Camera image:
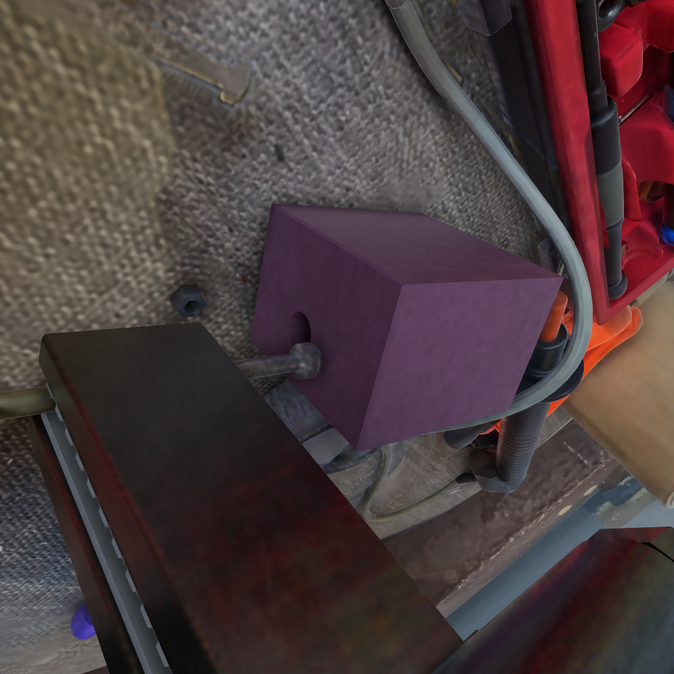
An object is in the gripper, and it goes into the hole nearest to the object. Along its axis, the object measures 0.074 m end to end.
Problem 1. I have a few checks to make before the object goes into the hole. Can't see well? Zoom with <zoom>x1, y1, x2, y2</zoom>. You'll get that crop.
<zoom>200, 290, 360, 450</zoom>
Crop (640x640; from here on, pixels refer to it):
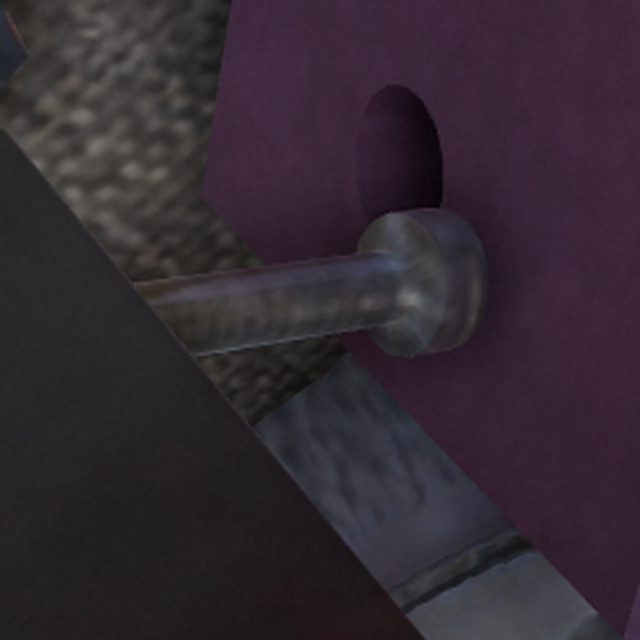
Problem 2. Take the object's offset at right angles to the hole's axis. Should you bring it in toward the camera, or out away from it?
Out away from it
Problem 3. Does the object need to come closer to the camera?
No.
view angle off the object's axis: 49°
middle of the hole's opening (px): (398, 170)
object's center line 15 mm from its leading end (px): (205, 314)
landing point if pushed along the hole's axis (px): (463, 275)
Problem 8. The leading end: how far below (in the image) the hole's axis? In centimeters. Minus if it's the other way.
0.6
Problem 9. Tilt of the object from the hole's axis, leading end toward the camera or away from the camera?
away
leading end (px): (454, 277)
